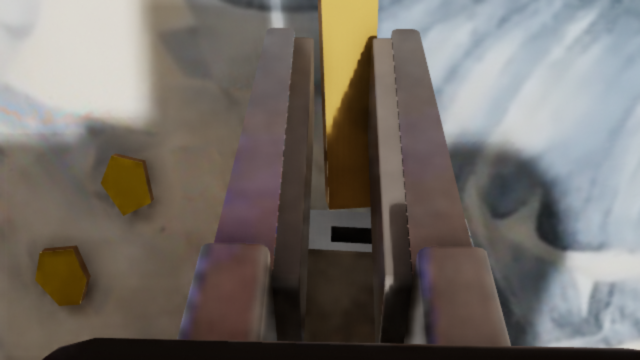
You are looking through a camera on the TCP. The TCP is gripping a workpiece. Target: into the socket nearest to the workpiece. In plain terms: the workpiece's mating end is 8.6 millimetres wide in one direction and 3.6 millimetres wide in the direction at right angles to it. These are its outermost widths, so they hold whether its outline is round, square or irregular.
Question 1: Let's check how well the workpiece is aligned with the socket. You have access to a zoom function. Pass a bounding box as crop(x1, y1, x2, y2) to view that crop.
crop(210, 0, 540, 330)
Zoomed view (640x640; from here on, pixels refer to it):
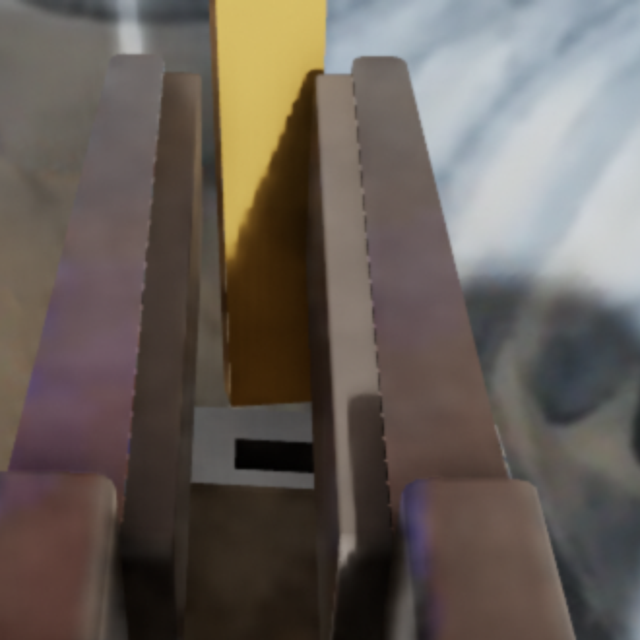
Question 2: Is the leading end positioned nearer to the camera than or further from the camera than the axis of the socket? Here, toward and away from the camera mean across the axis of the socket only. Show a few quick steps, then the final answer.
Leading end at (268, 396), socket at (288, 456)
Gap along the axis ≈ 8.6 mm
Pushed straight in, it lands at (263, 472)
Its miss has a component of 18.7 px nearer to the camera
Scale that way ≈ 5.6 px/mm
Offset = 18.7 / 5.6 = 3.3 mm
Answer: Nearer
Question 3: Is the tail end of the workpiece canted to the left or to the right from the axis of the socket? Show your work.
Leading end at (268, 396)
30 mm back along its center line: (268, 83)
If it were straight, that would be at (292, 87)
The difference has a component of 24.0 px to the left
At about 11.95 px/mm, that's 24.0 / 11.95 = 2.0 mm
Its tail end leans asin(2.0 / 30) = 4° that way, so its leading end points to the right
Answer: Left
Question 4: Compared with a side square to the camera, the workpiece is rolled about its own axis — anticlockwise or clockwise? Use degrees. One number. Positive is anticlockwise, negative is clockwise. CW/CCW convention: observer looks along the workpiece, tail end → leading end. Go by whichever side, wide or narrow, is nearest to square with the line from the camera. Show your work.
Across its leading end, its midline runs from (227, 401) to (309, 392)
Square to the camera, that would run from (227, 396) to (310, 396)
So it's rolled about 12° anticlockwise
Answer: 12
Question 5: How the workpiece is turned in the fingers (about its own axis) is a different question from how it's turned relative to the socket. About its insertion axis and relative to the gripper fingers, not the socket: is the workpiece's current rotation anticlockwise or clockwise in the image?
anticlockwise
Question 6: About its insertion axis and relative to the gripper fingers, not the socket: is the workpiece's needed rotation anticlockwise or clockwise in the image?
clockwise
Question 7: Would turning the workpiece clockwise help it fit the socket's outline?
Yes.
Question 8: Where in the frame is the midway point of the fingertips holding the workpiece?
(255, 155)
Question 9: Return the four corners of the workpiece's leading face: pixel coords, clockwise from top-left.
(224, 392), (305, 384), (314, 401), (231, 410)
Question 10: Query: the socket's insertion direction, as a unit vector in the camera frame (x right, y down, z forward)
[-0.05, 0.88, 0.48]
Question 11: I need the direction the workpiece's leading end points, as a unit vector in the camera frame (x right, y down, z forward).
[0.02, 0.89, 0.45]
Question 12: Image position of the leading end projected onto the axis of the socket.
(294, 381)
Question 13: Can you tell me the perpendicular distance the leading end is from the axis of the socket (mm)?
4.1 mm
